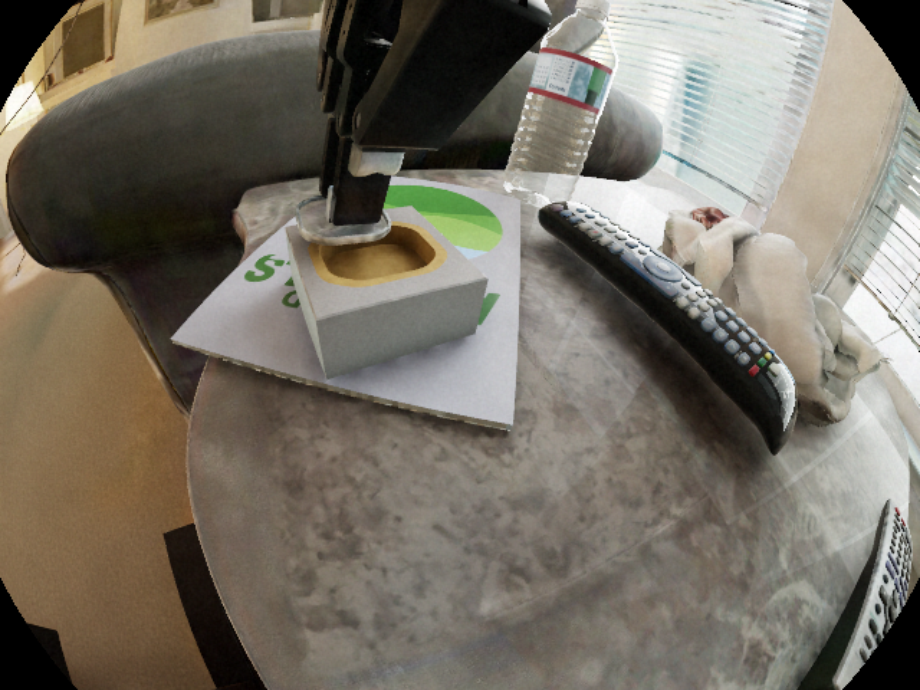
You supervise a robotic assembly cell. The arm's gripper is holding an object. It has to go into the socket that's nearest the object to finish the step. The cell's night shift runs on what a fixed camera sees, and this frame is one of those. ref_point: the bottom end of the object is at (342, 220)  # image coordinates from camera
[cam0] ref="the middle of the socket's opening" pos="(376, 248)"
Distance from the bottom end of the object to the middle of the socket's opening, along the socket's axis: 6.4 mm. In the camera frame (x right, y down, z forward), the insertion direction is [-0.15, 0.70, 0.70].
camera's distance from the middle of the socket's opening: 14.6 cm
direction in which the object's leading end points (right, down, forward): [-0.32, 0.60, 0.74]
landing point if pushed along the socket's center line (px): (342, 233)

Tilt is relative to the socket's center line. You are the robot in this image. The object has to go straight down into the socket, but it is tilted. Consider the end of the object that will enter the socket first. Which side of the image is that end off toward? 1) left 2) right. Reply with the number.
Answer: 1

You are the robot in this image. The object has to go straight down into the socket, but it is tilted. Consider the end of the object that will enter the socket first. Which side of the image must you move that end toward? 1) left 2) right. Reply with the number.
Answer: 2

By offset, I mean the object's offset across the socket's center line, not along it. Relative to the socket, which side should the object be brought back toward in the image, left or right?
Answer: Right

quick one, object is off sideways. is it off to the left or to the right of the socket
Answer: to the left

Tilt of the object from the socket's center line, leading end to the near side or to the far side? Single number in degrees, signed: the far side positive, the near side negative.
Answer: 8

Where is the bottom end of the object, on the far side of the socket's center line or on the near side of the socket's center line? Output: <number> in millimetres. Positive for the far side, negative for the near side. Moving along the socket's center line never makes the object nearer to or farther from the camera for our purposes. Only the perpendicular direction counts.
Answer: 14.6

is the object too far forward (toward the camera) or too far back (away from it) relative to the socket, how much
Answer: too far back, 14.6 mm
